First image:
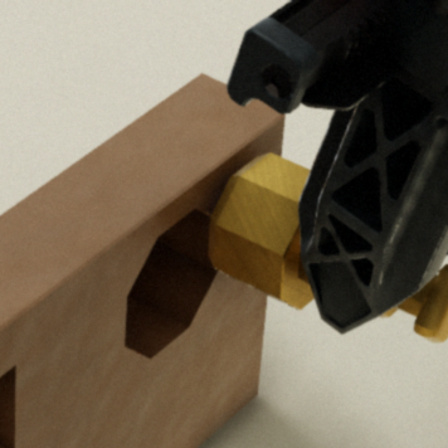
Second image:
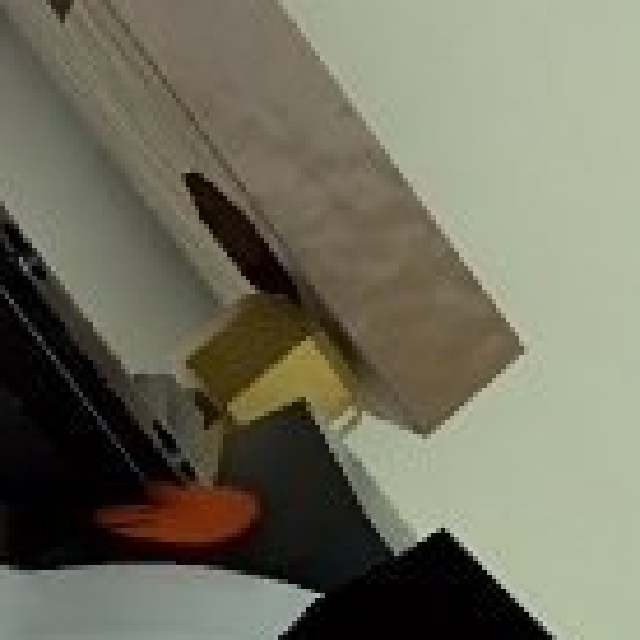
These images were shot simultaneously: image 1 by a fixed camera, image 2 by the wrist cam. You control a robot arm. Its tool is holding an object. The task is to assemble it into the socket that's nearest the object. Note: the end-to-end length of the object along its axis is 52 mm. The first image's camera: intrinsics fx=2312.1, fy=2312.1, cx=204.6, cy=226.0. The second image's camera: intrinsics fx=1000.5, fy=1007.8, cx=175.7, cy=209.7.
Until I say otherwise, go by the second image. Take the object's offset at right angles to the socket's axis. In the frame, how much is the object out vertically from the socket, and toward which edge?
20.3 mm, toward the bottom edge
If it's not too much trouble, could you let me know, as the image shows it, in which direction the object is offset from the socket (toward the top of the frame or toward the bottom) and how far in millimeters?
Toward the bottom of the frame, 20.3 mm
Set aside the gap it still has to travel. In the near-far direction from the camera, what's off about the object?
It's too near the camera.
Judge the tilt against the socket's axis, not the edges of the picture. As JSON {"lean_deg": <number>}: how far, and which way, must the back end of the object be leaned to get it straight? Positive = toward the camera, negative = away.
{"lean_deg": -2}
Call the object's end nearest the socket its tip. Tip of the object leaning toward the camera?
No
